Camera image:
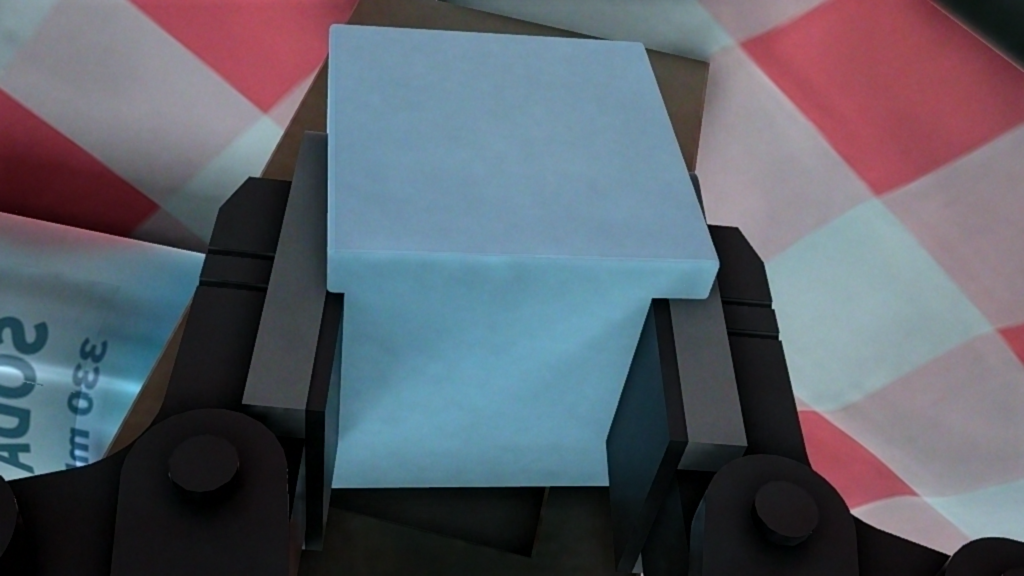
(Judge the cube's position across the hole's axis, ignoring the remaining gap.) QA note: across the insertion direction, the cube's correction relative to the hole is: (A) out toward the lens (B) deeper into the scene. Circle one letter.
A

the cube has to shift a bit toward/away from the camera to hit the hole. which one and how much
toward, 1.4 mm

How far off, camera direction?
1.4 mm too far from the camera.

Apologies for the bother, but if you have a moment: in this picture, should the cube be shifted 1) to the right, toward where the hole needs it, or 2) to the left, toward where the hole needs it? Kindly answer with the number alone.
2

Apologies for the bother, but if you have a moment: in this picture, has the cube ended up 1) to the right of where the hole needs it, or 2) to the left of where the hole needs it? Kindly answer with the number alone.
1

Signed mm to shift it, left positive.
7.2 mm

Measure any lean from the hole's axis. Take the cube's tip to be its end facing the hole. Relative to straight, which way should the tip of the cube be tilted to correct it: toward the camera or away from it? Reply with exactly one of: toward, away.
away

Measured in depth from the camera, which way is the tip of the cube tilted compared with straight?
Toward the camera

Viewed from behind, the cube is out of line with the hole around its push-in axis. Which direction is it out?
Counterclockwise

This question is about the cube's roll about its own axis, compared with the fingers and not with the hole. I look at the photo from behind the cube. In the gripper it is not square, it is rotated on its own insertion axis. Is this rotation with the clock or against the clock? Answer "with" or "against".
against

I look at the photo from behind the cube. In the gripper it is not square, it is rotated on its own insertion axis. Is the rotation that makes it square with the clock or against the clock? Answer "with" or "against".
with

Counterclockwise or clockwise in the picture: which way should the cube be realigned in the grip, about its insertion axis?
clockwise
